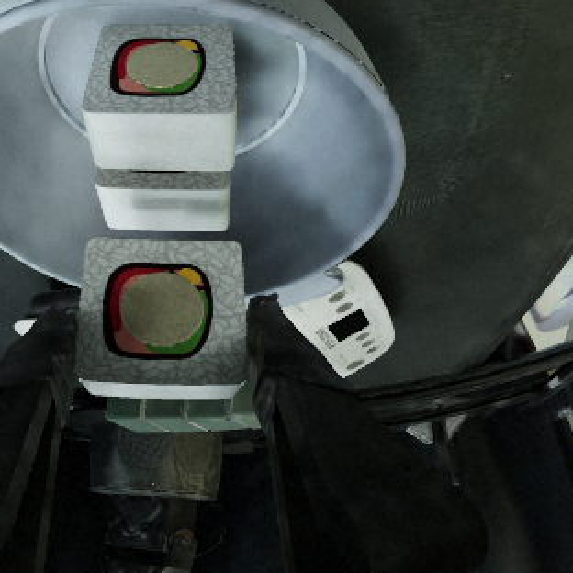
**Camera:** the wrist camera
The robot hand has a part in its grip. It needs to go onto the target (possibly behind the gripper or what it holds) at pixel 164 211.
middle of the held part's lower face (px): (164, 184)
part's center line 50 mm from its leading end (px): (158, 373)
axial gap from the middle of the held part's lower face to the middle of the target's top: 2.1 mm
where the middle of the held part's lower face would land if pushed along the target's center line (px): (164, 178)

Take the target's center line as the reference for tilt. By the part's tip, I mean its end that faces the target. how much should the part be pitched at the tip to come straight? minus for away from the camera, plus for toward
-5°

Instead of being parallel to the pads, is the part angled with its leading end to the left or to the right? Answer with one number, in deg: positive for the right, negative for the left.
1

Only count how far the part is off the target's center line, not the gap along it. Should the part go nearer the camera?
No

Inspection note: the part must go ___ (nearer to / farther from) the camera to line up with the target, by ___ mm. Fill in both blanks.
Farther from, 15.8 mm

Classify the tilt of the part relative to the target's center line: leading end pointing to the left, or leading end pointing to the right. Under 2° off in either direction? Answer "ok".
left

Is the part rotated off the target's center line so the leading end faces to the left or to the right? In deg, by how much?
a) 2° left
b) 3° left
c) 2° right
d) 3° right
b
